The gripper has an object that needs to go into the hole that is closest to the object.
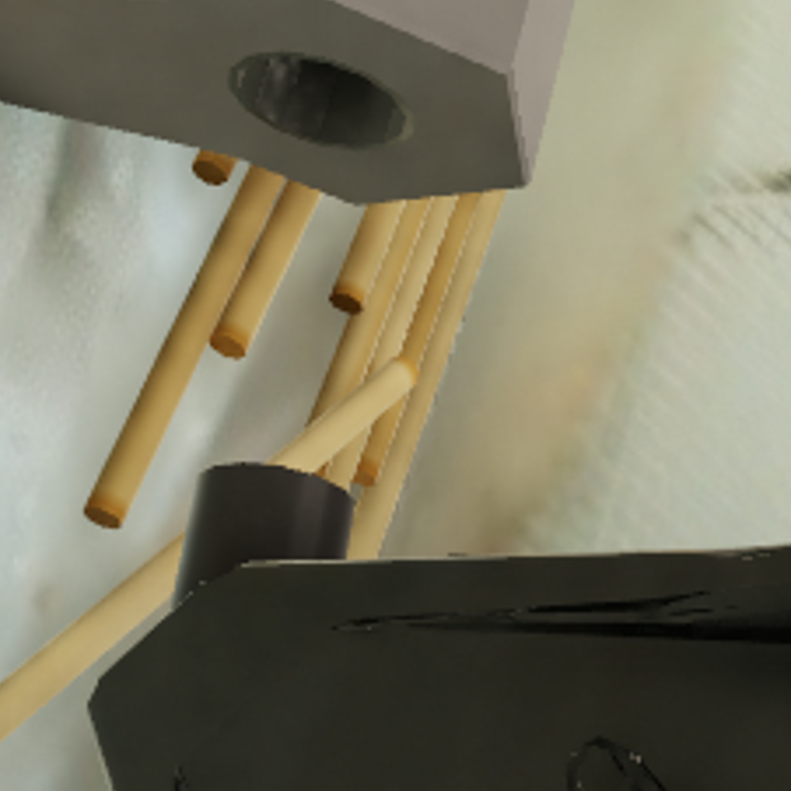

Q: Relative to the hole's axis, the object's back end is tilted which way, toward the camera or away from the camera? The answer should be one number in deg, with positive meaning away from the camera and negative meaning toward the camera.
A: -5
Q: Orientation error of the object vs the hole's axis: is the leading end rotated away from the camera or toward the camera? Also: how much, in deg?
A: away, 5°
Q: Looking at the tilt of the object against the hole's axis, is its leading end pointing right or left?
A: left
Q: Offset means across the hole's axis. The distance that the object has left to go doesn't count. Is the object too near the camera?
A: Yes
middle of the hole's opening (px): [321, 103]
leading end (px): [275, 494]
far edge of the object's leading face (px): [267, 521]
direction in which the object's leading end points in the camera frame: [0.12, -0.84, 0.52]
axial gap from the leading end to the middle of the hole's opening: 28.4 mm
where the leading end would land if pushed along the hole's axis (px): [384, 115]
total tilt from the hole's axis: 7°
